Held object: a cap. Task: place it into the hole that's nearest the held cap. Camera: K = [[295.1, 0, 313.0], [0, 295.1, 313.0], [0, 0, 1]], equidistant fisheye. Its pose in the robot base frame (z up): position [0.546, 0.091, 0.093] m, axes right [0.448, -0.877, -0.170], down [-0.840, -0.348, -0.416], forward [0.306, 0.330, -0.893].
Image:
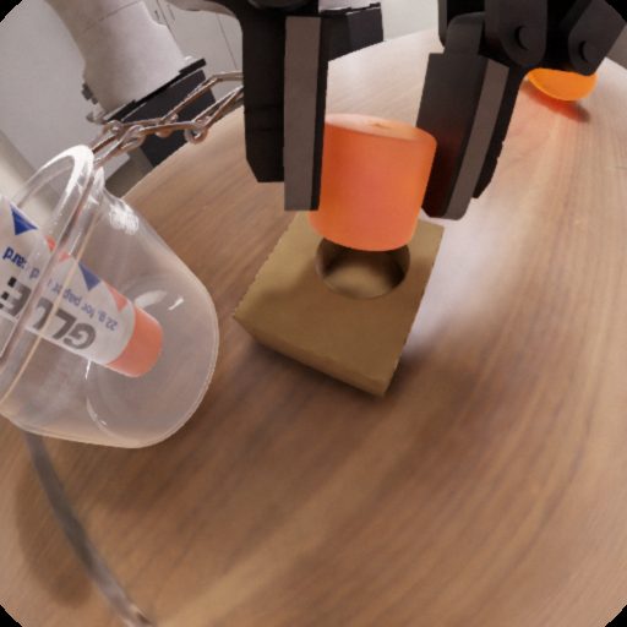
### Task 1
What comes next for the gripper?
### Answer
Swing the cap's top 12° left and 18° closer to the camera, pivoting on its bottom. Then slide it straight in.
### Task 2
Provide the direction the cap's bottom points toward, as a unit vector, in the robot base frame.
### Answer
[-0.37, 0.06, -0.93]
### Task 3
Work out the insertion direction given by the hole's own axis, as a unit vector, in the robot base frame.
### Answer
[0.00, 0.00, -1.00]
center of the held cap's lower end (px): [361, 220]
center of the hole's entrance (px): [362, 255]
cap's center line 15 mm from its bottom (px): [370, 164]
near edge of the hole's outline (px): [364, 298]
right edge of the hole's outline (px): [410, 254]
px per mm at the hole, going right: 3.4
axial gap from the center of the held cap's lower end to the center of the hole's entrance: 15.1 mm
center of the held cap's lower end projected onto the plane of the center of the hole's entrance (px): [363, 254]
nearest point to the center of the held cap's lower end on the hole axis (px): [360, 221]
